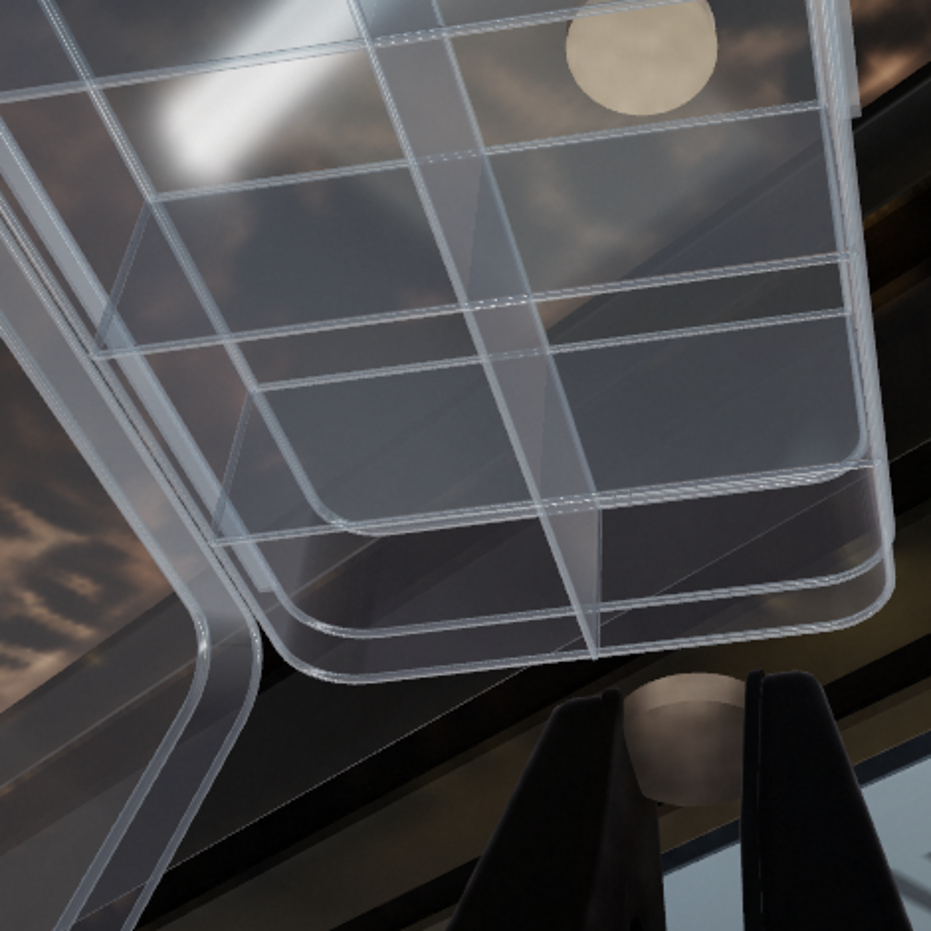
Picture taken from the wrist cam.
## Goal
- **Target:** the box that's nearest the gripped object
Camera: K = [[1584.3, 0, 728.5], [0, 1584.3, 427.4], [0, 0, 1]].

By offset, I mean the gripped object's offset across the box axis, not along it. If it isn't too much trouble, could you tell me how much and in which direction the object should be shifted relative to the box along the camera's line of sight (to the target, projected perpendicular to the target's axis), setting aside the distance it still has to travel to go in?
2 mm toward the camera
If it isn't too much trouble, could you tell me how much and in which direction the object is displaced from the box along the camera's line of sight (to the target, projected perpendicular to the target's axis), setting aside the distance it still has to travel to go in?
2 mm away from the camera
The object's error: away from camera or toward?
Away from the camera.
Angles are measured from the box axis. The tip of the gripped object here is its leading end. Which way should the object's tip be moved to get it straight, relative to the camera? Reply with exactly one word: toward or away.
toward
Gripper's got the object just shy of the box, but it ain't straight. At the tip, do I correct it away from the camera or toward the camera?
Toward
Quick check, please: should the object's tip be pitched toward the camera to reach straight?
Yes
